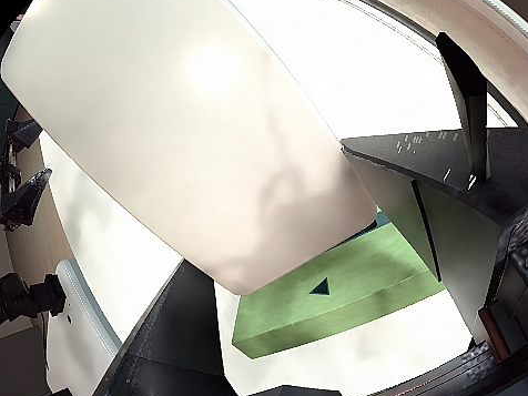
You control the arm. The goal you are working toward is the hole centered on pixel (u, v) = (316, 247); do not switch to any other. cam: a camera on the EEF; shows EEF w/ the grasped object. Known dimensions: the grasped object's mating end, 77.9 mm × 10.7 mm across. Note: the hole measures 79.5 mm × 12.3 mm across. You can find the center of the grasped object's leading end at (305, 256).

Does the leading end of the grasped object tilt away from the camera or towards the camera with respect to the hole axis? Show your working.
If it were straight, the grasped object would be seen about 57° from end-on
It's seen about 52° from end-on
Its back end leans 57 - 52 = 5° towards the camera, so its leading end points away from the camera
Answer: Away

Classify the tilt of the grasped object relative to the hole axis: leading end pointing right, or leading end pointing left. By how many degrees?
Right, 8 deg

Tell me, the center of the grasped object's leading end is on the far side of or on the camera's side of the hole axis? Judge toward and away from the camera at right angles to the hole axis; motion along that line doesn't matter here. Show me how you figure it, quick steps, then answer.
Leading end at (305, 256), hole at (316, 247)
Gap along the axis ≈ 21.8 mm
Pushed straight in, it lands at (325, 286)
Its miss has a component of 37.7 px towards the camera
Scale that way ≈ 1.08 px/mm
Offset = 37.7 / 1.08 = 34.9 mm
Answer: Camera's side

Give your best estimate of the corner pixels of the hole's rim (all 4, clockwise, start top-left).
(263, 266), (373, 216), (378, 226), (261, 278)

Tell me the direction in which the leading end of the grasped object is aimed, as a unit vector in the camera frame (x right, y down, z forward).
[0.57, 0.58, 0.58]

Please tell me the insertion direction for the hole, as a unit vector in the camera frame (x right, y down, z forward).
[0.48, 0.71, 0.52]

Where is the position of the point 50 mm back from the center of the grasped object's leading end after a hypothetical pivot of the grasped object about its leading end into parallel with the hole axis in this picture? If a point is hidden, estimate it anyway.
(242, 162)

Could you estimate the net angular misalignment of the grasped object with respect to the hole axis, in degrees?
9 deg
